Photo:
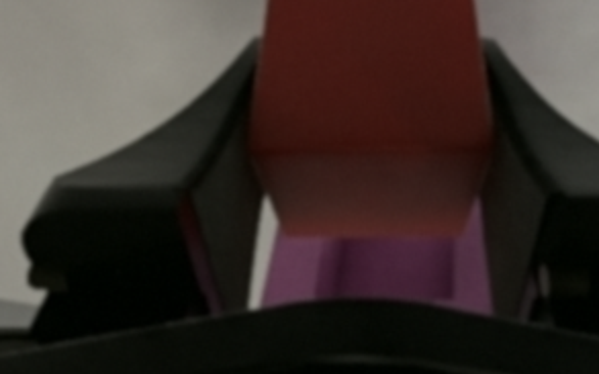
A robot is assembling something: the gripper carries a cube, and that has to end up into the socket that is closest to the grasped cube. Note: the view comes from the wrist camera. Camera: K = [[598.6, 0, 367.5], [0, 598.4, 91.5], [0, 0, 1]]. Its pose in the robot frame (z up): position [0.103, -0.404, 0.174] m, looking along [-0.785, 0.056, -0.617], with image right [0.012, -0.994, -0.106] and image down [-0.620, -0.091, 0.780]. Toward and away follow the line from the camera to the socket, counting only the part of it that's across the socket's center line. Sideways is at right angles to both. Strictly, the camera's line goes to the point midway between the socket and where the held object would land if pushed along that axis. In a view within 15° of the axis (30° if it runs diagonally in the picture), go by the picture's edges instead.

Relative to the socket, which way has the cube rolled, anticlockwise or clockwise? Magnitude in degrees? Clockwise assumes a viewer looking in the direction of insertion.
5° anticlockwise

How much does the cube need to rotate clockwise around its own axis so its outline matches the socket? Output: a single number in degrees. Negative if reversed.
5

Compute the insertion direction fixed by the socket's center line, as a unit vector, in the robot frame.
[-0.96, -0.26, 0.00]

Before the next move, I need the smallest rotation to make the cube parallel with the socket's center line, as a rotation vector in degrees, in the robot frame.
[-1, 5, 14]

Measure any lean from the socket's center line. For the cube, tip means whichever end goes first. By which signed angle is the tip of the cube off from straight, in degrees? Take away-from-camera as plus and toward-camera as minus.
+11°

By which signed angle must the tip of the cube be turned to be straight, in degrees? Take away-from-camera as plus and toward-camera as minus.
-11°

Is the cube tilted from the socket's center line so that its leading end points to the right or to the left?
left

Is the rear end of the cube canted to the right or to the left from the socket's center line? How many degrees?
10° right

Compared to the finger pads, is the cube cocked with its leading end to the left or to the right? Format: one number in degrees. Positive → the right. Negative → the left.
0

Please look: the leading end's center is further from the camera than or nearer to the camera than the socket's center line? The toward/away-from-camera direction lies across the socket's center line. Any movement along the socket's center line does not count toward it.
nearer

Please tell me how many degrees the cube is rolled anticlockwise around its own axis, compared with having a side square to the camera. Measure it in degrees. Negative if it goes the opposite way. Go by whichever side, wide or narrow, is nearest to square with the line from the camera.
-1

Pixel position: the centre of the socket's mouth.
[387, 229]

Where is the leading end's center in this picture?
[373, 153]

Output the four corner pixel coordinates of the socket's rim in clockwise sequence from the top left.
[334, 171], [456, 166], [453, 300], [313, 297]

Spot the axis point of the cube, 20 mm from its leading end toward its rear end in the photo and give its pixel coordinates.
[372, 115]

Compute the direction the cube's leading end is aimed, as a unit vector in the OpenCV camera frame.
[0.02, 0.55, 0.84]

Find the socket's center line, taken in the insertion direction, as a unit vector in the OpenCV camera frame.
[0.25, 0.62, 0.74]

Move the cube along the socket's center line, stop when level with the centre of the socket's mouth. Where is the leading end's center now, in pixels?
[412, 241]
